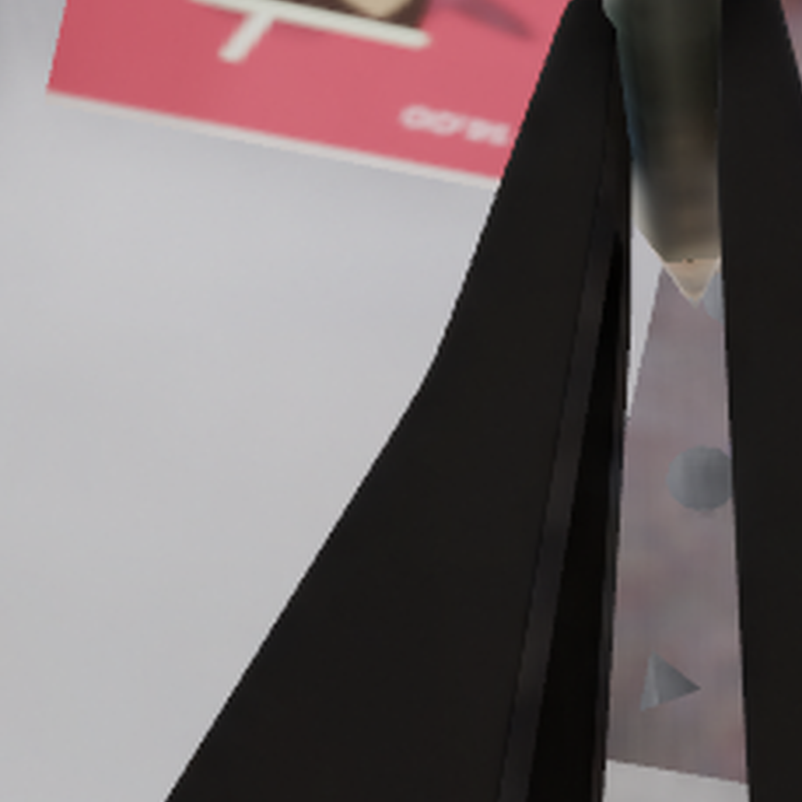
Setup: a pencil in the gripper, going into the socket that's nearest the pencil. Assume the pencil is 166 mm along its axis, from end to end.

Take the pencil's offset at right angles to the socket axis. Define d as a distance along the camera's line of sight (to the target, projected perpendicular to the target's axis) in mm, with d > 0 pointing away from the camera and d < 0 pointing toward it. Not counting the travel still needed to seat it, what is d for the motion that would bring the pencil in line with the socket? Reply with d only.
-5.5

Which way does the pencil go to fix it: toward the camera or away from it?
Toward the camera, 5.5 mm.

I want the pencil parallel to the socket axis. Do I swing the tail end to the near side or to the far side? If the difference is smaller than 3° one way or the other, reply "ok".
far side
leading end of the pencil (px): [695, 310]
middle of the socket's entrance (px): [702, 478]
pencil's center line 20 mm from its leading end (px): [685, 193]
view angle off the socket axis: 28°
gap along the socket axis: 19.2 mm
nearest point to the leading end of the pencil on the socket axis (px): [694, 367]
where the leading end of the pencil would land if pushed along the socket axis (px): [704, 423]
